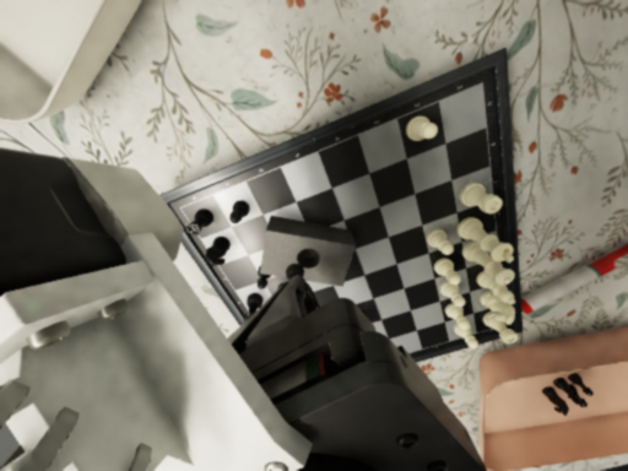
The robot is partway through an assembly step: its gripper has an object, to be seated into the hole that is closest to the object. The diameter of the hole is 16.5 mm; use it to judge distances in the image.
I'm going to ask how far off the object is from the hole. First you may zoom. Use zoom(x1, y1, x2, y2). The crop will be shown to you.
zoom(240, 210, 370, 340)
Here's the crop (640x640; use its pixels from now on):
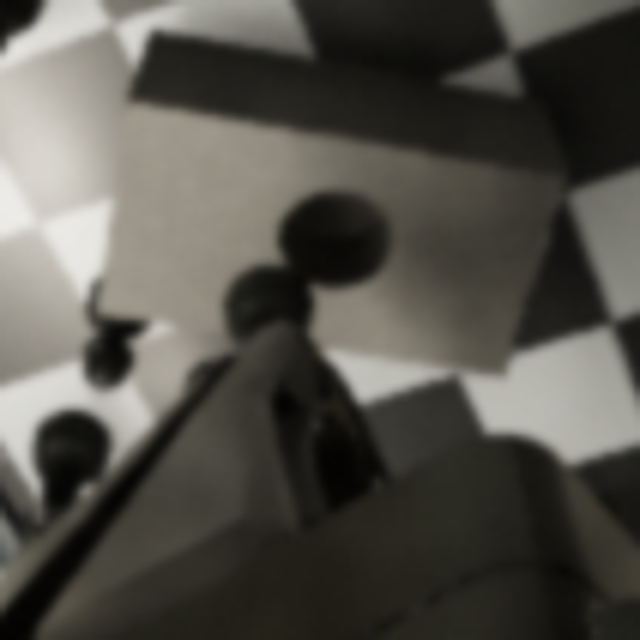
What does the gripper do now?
Shift the object 8.9 mm to the right and 2.4 mm nearer to the camera. Then slide it straight in.
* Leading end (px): (269, 300)
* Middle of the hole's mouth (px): (335, 240)
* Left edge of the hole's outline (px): (278, 238)
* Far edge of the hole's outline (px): (333, 288)
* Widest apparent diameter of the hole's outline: 114 px
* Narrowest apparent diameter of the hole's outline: 97 px
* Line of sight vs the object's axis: 33.3 degrees
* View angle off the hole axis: 31.2 degrees
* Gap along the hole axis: 12.3 mm
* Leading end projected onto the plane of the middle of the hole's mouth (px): (273, 253)
